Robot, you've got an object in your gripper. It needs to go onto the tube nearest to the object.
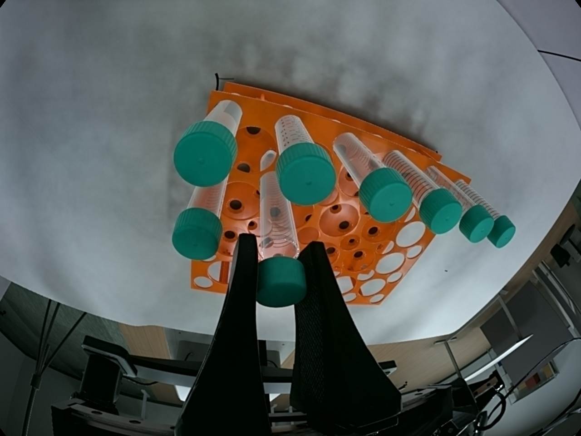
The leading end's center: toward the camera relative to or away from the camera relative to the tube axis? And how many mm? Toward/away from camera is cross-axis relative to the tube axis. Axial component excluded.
away, 1.7 mm

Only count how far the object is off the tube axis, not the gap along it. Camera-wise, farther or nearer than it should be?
Farther

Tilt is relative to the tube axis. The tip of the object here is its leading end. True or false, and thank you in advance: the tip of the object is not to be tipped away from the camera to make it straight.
False

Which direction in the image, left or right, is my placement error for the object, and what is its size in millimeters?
Left, 1.8 mm

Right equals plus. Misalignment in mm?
-1.8 mm
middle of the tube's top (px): (280, 253)
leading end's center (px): (277, 272)
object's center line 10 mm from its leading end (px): (280, 293)
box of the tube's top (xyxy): [260, 238, 299, 266]
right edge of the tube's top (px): (299, 251)
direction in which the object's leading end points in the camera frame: [-0.13, -0.67, 0.73]
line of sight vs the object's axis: 55 degrees
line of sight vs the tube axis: 45 degrees

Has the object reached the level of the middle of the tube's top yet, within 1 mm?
no
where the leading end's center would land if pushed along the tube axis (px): (276, 256)
